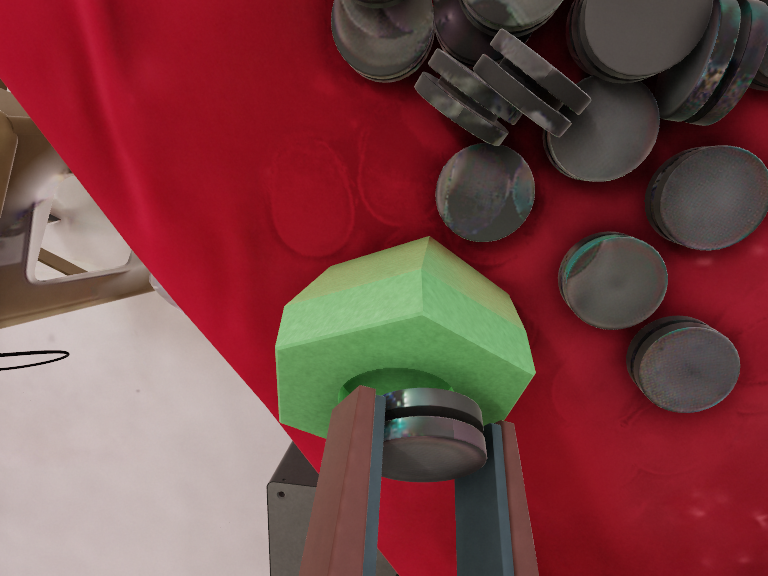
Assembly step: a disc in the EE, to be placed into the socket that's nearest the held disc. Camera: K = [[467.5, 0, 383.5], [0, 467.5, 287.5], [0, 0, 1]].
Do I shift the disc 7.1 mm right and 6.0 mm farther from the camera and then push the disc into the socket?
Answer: Not yet. That move goes the wrong way. Swing the disc's tail end 3° closer to the camera, pivoting on its leading end. Move the disc 7.1 mm left and 6.0 mm farther from the camera. Then guide it straight in.
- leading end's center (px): [421, 415]
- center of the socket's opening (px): [396, 401]
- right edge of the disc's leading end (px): [481, 415]
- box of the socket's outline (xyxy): [337, 367, 455, 429]
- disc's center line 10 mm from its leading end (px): [422, 451]
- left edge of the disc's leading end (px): [362, 415]
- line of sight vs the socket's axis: 60°
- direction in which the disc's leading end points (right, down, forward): [0.02, -0.76, 0.65]
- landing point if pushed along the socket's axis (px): [420, 390]
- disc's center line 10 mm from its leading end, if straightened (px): [422, 450]
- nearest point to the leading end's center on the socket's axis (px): [396, 425]
